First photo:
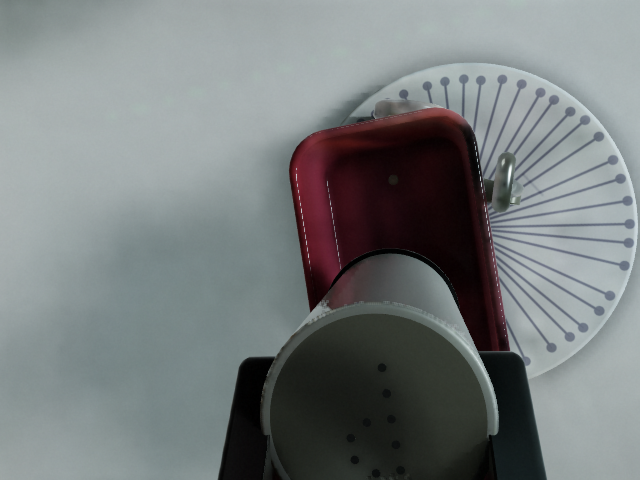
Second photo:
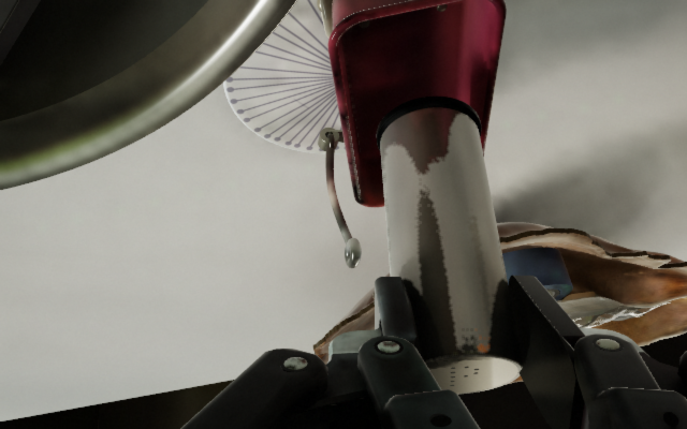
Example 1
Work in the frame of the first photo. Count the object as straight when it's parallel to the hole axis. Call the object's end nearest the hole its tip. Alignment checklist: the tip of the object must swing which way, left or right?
right
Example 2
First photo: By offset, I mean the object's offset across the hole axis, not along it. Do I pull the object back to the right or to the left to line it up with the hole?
right
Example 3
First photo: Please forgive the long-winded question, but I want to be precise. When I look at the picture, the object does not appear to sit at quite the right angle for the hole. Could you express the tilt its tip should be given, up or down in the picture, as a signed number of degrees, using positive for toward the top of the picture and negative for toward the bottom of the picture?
-2°
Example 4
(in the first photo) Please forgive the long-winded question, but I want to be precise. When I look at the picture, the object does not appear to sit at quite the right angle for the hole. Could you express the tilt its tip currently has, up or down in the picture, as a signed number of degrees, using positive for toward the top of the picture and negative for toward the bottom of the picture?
+2°
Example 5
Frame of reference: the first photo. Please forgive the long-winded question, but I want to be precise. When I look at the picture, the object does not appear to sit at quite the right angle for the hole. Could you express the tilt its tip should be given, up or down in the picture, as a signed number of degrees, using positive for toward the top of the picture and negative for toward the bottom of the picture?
-2°
